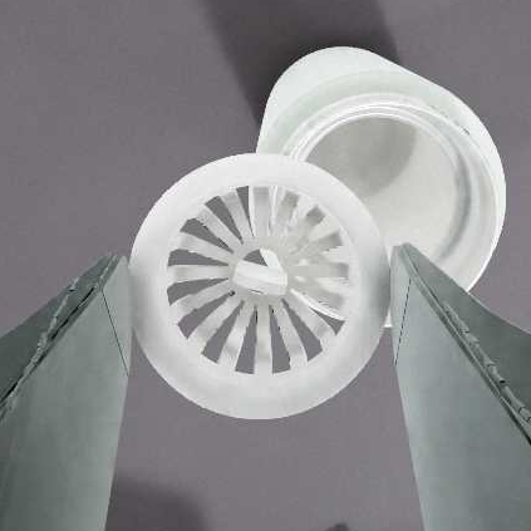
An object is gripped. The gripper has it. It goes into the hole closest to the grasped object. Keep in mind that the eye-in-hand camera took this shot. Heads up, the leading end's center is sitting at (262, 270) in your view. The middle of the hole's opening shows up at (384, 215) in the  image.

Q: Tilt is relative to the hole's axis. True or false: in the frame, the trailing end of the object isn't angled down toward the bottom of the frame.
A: True

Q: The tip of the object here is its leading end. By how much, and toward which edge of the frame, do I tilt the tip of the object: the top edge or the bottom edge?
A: 8° toward the top edge

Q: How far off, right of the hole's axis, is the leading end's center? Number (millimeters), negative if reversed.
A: -25.6

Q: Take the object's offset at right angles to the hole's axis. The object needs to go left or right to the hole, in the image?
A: Right

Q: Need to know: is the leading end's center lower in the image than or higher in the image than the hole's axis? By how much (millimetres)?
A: Lower, 2.1 mm

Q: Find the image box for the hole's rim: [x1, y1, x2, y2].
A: [274, 105, 494, 321]

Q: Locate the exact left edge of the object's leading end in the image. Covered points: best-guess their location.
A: (175, 270)

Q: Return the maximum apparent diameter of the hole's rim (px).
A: 221 px

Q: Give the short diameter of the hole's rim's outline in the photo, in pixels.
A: 215 px

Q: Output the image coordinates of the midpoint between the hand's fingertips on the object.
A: (256, 240)

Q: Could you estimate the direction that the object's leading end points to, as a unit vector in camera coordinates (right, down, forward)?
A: [-0.01, 0.04, 1.00]

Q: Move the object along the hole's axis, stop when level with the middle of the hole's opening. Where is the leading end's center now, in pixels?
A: (266, 224)

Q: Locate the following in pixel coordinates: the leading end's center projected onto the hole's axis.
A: (405, 258)
